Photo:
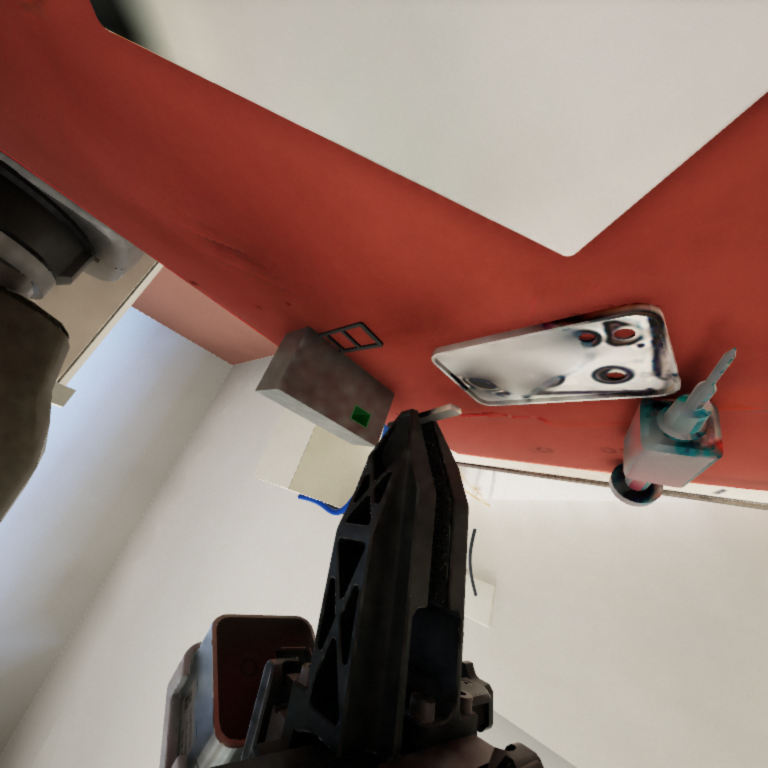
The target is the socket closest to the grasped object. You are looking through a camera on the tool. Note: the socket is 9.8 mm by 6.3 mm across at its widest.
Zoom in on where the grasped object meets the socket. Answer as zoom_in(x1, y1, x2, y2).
zoom_in(280, 340, 470, 530)
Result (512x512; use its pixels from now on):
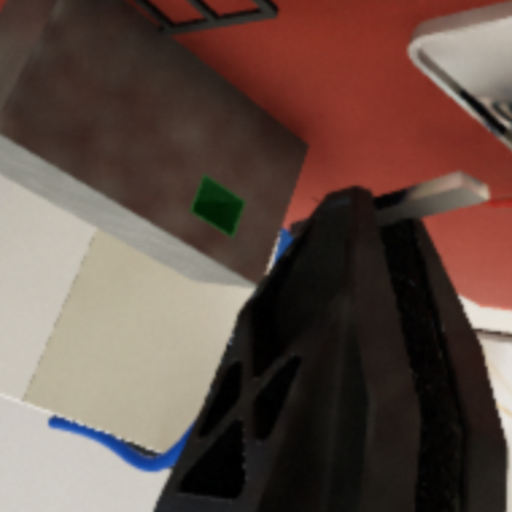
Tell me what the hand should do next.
Swing the grasped object's back end 13° down in the image and 3° away from the camera, pivoting on its leading end. Turn it 9° clockwise, as seen from its back end. Shift the grasped object 4.2 mm up in the image and 5.7 mm away from the camera. Then slide it straight in.
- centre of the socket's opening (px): (218, 206)
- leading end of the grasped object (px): (296, 237)
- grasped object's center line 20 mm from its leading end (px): (404, 207)
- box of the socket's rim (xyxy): [192, 176, 243, 235]
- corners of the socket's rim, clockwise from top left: (205, 176), (243, 202), (231, 235), (192, 210)
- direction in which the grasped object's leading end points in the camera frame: [-0.67, 0.29, 0.68]
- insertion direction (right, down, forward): [-0.72, 0.06, 0.69]
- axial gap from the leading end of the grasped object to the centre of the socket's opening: 23.1 mm
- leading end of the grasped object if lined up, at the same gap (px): (323, 209)
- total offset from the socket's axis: 7.1 mm
